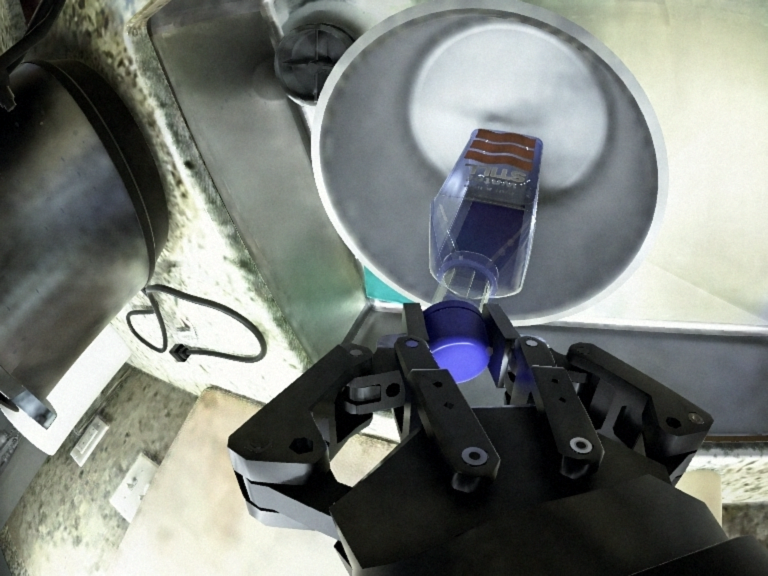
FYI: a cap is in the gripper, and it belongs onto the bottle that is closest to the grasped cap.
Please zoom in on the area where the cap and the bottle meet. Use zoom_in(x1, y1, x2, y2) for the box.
zoom_in(400, 270, 520, 390)
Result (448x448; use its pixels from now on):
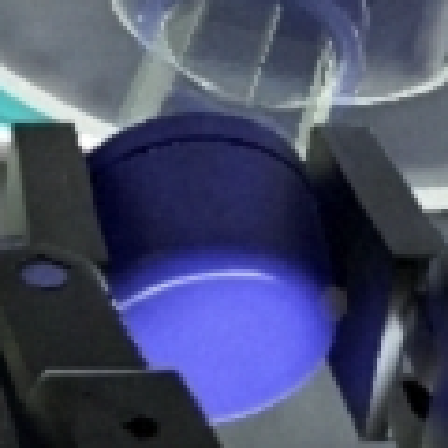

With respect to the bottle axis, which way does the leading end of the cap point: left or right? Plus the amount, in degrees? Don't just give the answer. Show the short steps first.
Leading end at (184, 210)
20 mm back along its center line: (204, 335)
If it were straight, that would be at (137, 337)
The difference has a component of 62.3 px right
At about 8.84 px/mm, that's 62.3 / 8.84 = 7.0 mm
Its back end leans asin(7.0 / 20) = 20° that way, so its leading end points left
Answer: Left, 20 degrees

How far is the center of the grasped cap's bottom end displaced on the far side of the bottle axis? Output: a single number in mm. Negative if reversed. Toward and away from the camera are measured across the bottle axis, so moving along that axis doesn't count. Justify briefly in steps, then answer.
Leading end at (184, 210), bottle at (210, 161)
Gap along the axis ≈ 10.8 mm
Pushed straight on, it lands at (207, 149)
Its miss has a component of 9.8 px closer to the camera
Scale that way ≈ 5.32 px/mm
Offset = 9.8 / 5.32 = 1.8 mm
Answer: -1.8

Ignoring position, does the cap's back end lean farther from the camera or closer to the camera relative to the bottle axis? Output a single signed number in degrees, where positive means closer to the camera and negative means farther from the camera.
+9
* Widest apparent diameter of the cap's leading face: 258 px
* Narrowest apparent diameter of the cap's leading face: 182 px
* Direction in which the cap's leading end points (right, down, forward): [0.01, -0.63, 0.78]
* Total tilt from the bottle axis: 22 degrees
